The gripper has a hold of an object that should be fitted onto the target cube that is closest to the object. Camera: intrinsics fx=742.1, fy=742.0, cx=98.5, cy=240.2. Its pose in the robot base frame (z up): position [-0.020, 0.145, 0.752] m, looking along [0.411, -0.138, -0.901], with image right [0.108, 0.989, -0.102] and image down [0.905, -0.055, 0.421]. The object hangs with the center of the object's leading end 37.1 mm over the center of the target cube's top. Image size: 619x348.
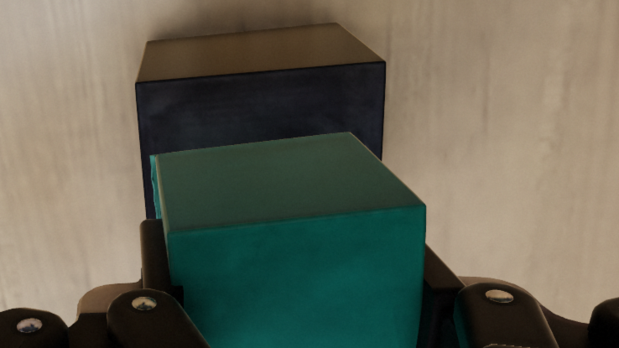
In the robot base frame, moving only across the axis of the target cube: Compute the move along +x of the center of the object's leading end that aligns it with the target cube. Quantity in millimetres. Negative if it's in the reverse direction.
3.3
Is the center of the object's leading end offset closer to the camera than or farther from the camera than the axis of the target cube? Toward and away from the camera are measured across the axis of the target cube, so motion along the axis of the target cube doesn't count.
Closer
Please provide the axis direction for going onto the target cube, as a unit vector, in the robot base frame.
[0.00, 0.00, -1.00]
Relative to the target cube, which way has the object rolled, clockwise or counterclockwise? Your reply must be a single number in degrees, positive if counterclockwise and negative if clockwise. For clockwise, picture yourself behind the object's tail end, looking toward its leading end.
1.4
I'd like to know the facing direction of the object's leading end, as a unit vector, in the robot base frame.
[0.01, -0.08, -1.00]
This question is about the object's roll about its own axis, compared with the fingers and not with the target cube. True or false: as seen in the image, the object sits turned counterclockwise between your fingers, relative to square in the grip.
True
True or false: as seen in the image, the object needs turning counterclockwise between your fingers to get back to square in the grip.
False
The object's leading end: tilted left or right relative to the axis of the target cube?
Left
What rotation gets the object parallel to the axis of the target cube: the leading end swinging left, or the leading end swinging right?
Right
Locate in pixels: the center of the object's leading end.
[252, 232]
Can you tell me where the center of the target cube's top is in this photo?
[260, 188]
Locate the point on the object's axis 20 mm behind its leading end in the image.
[268, 270]
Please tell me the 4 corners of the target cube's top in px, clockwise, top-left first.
[133, 81], [388, 59], [376, 286], [152, 296]
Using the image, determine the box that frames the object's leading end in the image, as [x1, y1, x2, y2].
[147, 129, 350, 324]
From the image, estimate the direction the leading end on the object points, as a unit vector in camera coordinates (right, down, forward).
[0.02, -0.41, 0.91]
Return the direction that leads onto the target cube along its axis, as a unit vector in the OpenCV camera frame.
[0.10, -0.42, 0.90]
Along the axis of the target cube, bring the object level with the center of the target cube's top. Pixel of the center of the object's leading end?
[241, 178]
